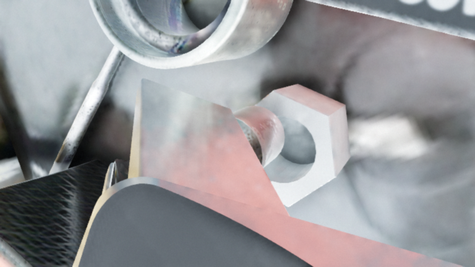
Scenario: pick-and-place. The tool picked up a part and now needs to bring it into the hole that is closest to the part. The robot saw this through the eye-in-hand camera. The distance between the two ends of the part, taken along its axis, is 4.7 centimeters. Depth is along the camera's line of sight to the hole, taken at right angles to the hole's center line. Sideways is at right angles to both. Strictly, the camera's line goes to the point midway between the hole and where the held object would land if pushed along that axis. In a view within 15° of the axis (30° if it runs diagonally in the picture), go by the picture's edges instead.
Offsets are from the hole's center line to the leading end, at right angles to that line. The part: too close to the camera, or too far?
Too far
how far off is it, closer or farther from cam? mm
farther, 0.9 mm
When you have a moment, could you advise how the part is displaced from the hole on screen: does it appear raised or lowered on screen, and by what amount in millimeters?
Raised, 8.4 mm
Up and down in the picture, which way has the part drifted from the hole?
Up
